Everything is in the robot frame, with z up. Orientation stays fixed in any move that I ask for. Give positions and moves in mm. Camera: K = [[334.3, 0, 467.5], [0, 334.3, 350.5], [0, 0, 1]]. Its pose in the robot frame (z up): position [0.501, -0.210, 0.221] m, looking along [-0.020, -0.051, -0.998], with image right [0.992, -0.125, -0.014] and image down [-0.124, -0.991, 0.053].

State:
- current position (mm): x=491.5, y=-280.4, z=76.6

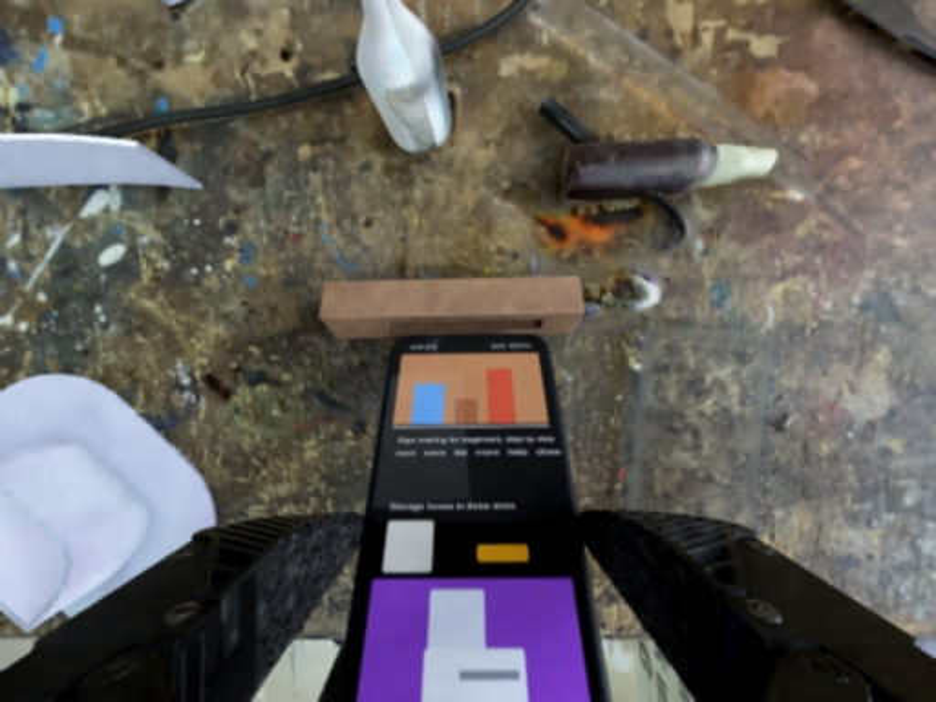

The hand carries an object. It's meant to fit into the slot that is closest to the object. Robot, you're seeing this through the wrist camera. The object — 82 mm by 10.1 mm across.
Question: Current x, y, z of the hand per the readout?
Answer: x=491.5, y=-280.4, z=76.6
